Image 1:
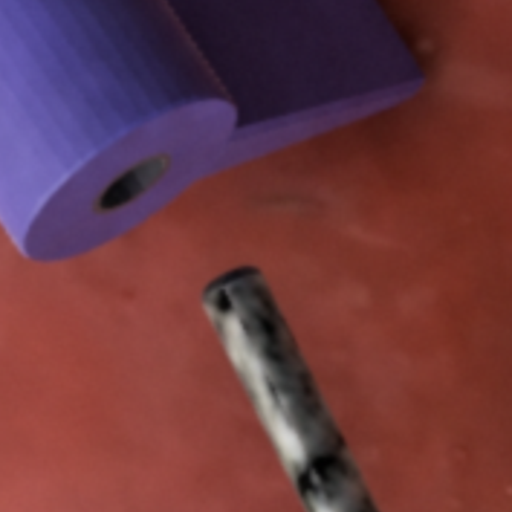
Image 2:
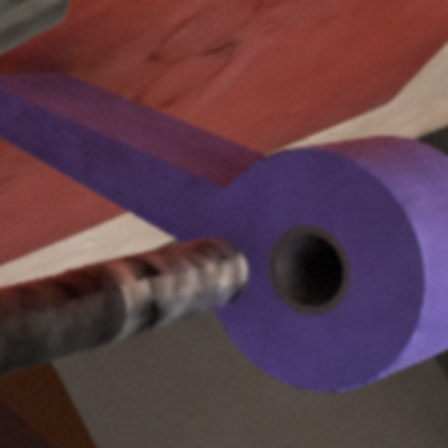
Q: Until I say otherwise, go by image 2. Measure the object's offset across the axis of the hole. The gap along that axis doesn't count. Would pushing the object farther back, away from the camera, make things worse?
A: Yes
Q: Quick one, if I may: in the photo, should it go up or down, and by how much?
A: Down, 3.1 mm
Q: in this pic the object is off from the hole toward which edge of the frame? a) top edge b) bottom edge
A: a
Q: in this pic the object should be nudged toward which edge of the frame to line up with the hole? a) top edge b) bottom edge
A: b
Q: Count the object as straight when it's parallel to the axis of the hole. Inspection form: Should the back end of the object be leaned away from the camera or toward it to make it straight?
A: The back end should be leaned 8° away from the camera.
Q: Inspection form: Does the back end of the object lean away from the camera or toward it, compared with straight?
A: The back end leans 8° toward the camera.
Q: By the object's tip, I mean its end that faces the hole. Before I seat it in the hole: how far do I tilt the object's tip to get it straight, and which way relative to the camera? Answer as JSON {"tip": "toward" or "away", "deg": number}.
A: {"tip": "toward", "deg": 8}
